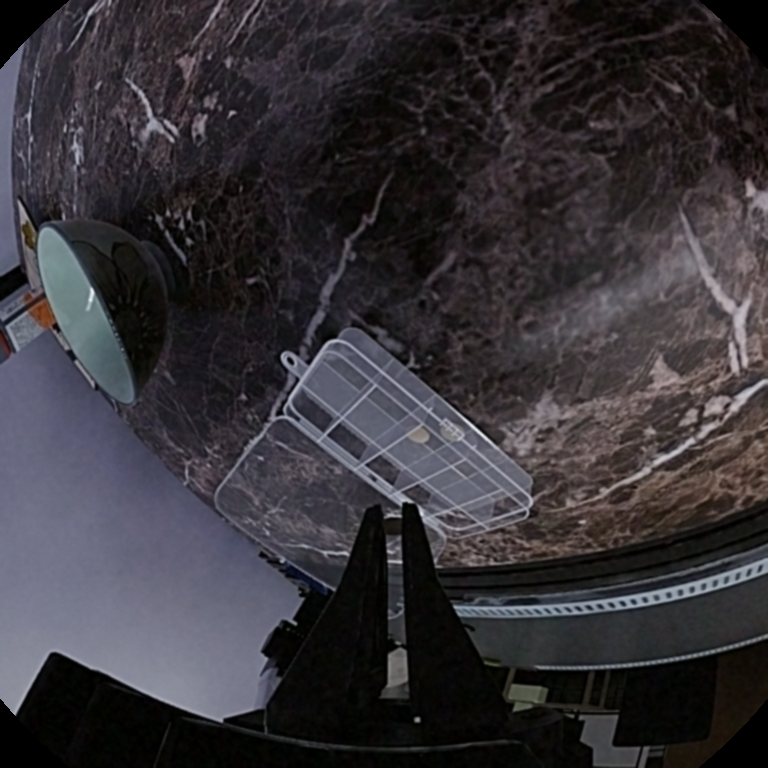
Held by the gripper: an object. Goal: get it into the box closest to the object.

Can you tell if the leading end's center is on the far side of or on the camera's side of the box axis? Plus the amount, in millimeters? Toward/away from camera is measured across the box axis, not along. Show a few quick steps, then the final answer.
Leading end at (394, 519), box at (422, 454)
Gap along the axis ≈ 35.1 mm
Pushed straight in, it lands at (422, 455)
Its miss has a component of 0.5 px away from the camera
Scale that way ≈ 1.36 px/mm
Offset = 0.5 / 1.36 = 0.4 mm
=> Far side, 0.4 mm
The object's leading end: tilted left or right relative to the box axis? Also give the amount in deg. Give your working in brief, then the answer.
Leading end at (394, 519)
10 mm back along its center line: (394, 543)
If it were straight, that would be at (384, 541)
The difference has a component of 10.0 px right
At about 2.66 px/mm, that's 10.0 / 2.66 = 3.8 mm
Its tail end leans asin(3.8 / 10) = 22° that way, so its leading end points left
=> Left, 22°
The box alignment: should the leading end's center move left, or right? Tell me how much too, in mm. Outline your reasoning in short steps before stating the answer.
Leading end at (394, 519), box at (422, 454)
Gap along the axis ≈ 35.1 mm
Pushed straight in, it lands at (422, 455)
Its miss has a component of 0.6 px left
Scale that way ≈ 2.22 px/mm
Offset = 0.6 / 2.22 = 0.3 mm
=> Right, 0.3 mm
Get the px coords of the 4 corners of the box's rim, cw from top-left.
(384, 450), (423, 424), (464, 458), (422, 479)
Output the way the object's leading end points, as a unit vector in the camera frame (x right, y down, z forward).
[0.00, -0.68, 0.73]
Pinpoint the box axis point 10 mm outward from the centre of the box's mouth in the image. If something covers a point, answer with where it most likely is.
(415, 471)
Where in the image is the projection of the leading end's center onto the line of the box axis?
(394, 519)
